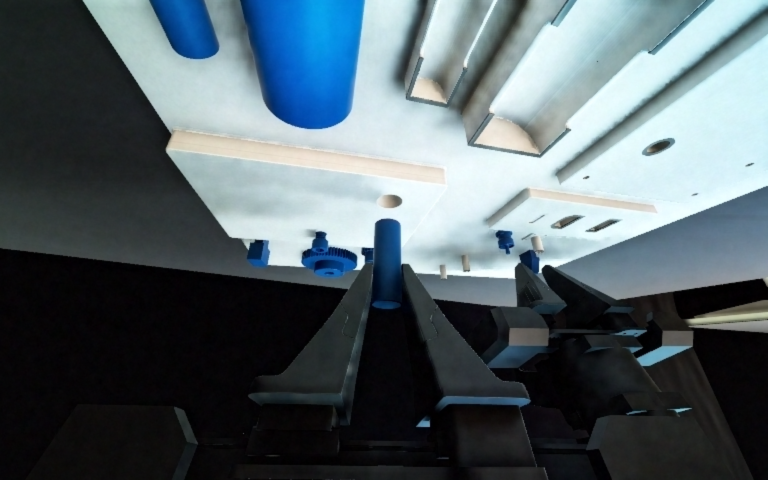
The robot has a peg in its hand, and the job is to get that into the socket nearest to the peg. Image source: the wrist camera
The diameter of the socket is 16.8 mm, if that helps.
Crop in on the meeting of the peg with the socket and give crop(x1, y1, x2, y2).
crop(290, 120, 500, 330)
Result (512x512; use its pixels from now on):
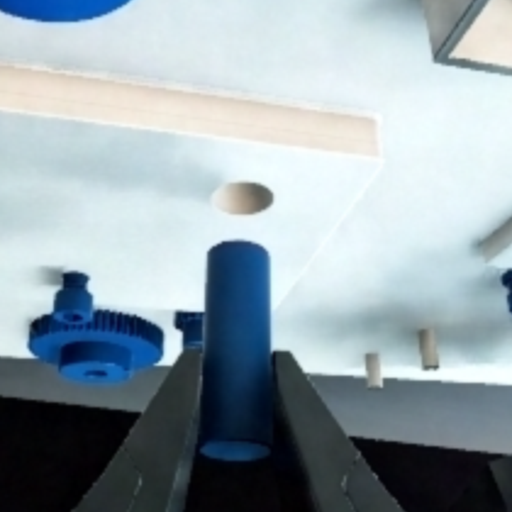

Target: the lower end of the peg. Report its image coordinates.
(238, 256)

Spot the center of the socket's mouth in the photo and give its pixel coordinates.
(242, 199)

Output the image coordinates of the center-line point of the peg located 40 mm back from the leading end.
(235, 409)

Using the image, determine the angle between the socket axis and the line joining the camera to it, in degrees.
58°

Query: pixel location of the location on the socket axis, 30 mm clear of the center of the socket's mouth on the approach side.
(245, 301)

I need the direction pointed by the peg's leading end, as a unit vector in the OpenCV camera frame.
[0.02, -0.87, 0.49]

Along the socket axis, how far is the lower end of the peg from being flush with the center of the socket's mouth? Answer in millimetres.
19.5 mm

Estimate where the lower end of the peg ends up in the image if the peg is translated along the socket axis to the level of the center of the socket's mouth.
(236, 190)

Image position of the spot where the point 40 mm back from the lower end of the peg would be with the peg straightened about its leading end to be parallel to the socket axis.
(241, 413)

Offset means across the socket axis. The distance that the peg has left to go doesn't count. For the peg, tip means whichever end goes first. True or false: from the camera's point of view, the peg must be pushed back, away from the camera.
True

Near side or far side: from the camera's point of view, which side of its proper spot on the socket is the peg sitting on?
Near side

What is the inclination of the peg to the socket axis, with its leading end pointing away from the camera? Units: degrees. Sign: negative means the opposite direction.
5

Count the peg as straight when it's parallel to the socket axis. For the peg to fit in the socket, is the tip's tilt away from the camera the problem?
Yes

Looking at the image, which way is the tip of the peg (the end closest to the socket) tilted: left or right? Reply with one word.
right

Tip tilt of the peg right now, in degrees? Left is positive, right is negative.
-2°
